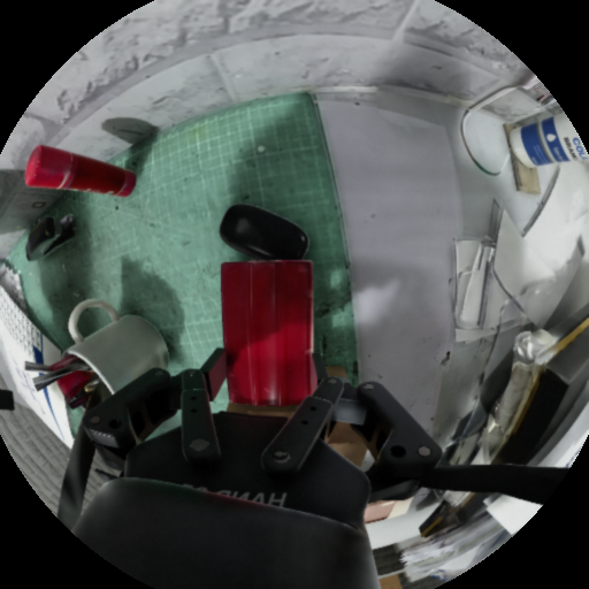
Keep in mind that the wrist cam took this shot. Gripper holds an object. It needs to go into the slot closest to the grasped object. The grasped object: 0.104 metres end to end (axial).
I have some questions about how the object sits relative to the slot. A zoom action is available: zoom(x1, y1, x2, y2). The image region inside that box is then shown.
zoom(160, 240, 390, 470)
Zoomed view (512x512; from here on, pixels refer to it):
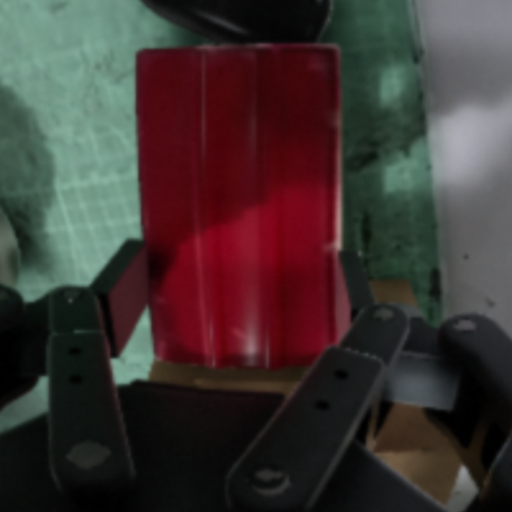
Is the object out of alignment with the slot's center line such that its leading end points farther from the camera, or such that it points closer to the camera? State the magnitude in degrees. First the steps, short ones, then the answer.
If it were straight, the object would be seen about 47° from end-on
It's seen about 59° from end-on
Its rear end leans 59 - 47 = 12° farther from the camera, so its leading end points closer to the camera
So: closer, 12°
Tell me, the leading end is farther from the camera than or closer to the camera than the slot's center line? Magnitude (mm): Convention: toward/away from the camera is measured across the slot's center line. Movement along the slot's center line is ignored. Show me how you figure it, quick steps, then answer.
Leading end at (244,367), slot at (287,390)
Gap along the axis ≈ 8.1 mm
Pushed straight in, it lands at (246,384)
Its miss has a component of 7.2 px farther from the camera
Scale that way ≈ 2.0 px/mm
Offset = 7.2 / 2.0 = 3.6 mm
So: farther, 3.6 mm
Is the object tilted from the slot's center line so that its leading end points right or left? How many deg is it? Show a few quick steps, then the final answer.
Leading end at (244,367)
50 mm back along its center line: (238,224)
If it were straight, that would be at (237,237)
The difference has a component of 0.3 px left
At about 3.4 px/mm, that's 0.3 / 3.4 = 0.1 mm
Its rear end leans asin(0.1 / 50) = 0° that way
So: 0°
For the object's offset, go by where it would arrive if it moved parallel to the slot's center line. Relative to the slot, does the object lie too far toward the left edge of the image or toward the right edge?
It lies too far toward the left edge.
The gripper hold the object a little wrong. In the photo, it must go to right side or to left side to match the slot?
Right side
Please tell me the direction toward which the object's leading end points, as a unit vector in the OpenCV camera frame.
[0.01, 1.00, 0.05]
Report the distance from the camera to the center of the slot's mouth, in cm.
17.5 cm
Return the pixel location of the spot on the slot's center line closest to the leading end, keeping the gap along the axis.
(287,373)
